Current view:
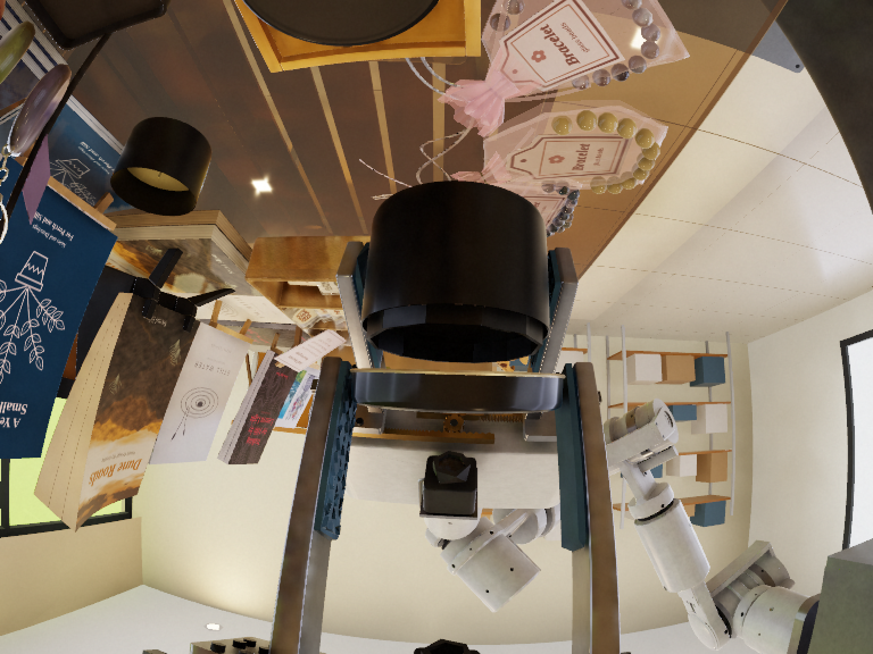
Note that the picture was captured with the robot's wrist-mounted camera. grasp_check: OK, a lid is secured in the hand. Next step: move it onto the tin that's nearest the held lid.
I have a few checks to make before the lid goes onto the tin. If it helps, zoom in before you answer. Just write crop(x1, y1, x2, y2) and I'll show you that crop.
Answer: crop(320, 190, 700, 570)
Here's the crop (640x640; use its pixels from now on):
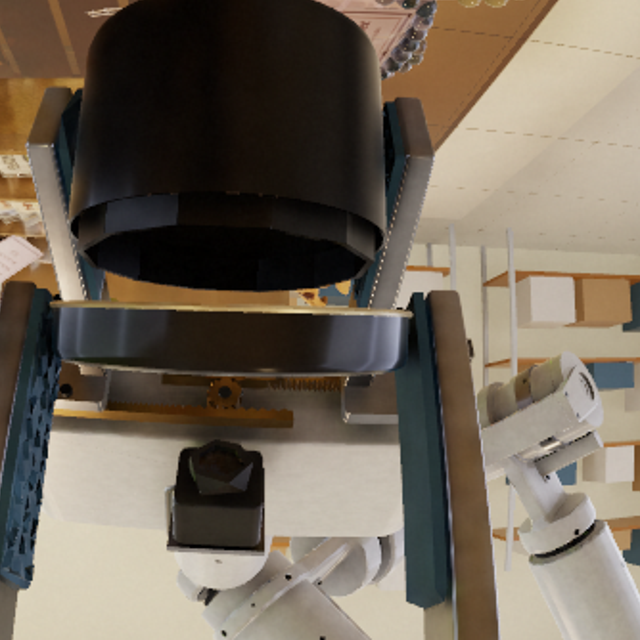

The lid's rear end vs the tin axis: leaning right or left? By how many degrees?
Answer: 1 degree right

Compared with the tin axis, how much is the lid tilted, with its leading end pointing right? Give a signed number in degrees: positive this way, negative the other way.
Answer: -1

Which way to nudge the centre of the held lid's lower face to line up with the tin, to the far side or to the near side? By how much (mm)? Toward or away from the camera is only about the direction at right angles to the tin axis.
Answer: 7.5 mm to the far side

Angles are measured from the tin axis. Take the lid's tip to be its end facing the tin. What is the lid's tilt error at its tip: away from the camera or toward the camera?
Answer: The tip is off by 8° toward the camera.

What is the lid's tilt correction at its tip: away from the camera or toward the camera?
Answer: The tip needs 8° away from the camera.
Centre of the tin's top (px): [225, 265]
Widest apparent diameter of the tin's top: 295 px
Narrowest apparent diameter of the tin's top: 65 px
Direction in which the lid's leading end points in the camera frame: [0.03, -0.99, 0.13]
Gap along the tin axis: 10.1 mm
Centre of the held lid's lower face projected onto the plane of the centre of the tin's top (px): [233, 257]
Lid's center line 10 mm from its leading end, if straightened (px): [228, 362]
